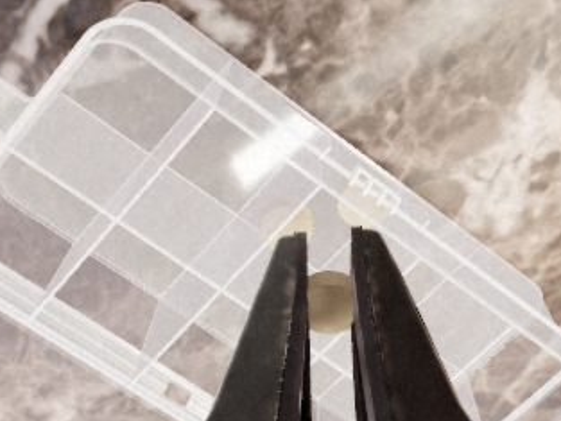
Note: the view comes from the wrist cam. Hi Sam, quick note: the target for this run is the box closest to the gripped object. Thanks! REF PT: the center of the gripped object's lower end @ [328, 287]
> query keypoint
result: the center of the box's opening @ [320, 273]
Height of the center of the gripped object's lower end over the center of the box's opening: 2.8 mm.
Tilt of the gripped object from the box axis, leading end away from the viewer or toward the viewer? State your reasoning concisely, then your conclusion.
If it were straight, the gripped object would be seen about 47° from end-on
It's seen about 52° from end-on
Its tail end leans 52 - 47 = 5° away from the viewer, so its leading end points toward the viewer
=> Toward

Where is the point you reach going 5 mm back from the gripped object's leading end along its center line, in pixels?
[329, 314]

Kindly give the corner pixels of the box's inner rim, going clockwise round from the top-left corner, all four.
[322, 187], [418, 257], [318, 353], [223, 290]

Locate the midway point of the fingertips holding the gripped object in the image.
[327, 260]

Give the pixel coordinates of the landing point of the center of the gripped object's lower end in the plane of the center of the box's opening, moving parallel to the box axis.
[328, 273]
